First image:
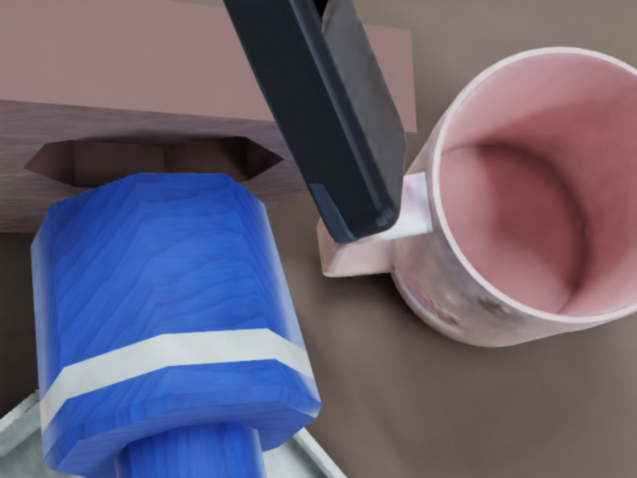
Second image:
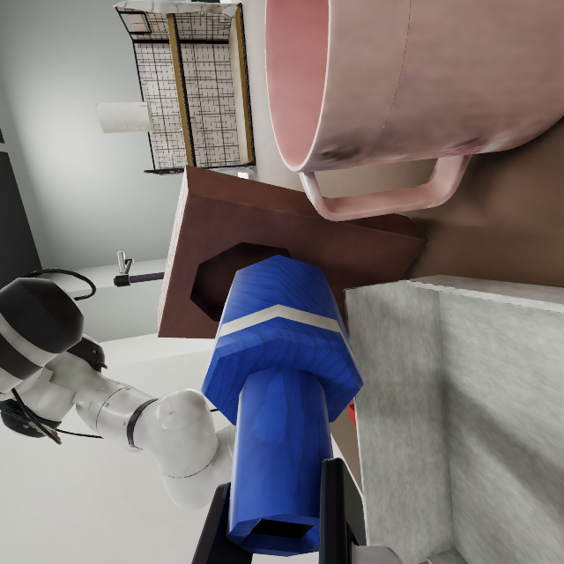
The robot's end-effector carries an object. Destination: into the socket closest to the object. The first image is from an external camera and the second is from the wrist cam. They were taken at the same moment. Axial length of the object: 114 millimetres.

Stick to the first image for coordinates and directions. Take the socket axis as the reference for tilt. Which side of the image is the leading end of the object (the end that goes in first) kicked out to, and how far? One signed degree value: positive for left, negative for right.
8°

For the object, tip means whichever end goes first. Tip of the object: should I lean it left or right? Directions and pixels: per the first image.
Right.

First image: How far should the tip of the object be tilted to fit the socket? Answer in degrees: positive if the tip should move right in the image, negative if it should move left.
+8°

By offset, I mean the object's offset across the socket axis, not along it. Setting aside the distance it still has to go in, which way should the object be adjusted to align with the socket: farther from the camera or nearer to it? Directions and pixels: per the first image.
Nearer

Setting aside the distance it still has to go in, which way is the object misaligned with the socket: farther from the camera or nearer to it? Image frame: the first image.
Farther

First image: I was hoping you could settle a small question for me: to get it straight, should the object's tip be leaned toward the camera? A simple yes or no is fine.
Yes

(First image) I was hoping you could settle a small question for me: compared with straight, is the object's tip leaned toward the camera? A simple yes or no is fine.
No

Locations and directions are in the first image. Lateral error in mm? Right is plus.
-2.0 mm
